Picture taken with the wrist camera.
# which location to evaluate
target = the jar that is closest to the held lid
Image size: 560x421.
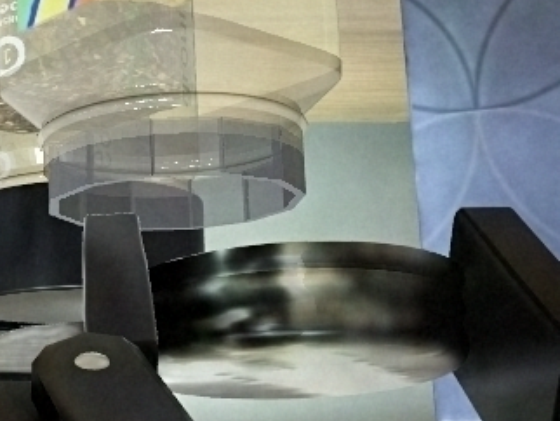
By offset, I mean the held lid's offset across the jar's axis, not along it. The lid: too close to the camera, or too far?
Too close
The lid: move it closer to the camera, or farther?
Farther
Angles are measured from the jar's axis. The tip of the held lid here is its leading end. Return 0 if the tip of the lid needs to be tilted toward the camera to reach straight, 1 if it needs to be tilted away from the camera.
0
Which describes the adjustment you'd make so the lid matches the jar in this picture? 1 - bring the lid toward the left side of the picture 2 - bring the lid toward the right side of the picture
1
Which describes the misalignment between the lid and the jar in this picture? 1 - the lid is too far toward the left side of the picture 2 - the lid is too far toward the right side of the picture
2
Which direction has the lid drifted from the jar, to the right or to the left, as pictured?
It has drifted to the right.
